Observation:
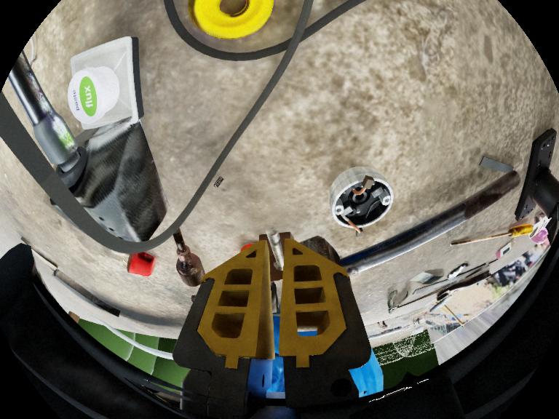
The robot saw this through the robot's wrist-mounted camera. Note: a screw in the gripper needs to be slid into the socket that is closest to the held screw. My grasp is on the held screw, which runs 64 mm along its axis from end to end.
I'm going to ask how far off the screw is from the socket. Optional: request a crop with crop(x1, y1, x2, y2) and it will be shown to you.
crop(230, 210, 330, 310)
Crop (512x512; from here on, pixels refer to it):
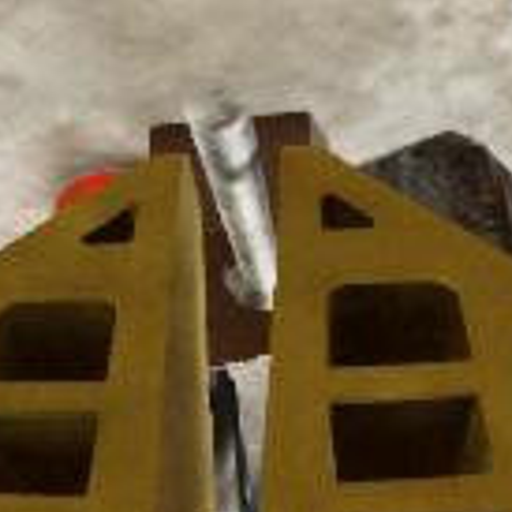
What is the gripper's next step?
Tilt the screw's back end 3° to the right and 11° toward the bottom of the picture, pivoting on its leading end. Shift the screw 2.0 mm toward the top of the picture. Then guide it straight in.
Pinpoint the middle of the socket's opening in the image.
(262, 278)
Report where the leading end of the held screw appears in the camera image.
(265, 284)
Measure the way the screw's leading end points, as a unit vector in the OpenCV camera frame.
[0.07, 0.48, 0.88]
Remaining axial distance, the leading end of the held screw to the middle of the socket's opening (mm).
Unclear from nearly end-on: about 25 to 44 mm. A side view would settle it.
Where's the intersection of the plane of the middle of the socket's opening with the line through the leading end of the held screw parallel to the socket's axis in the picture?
(266, 290)
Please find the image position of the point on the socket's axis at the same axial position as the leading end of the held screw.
(261, 269)
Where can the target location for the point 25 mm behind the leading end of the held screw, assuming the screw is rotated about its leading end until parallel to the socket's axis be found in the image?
(265, 276)
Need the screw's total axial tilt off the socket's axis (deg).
12
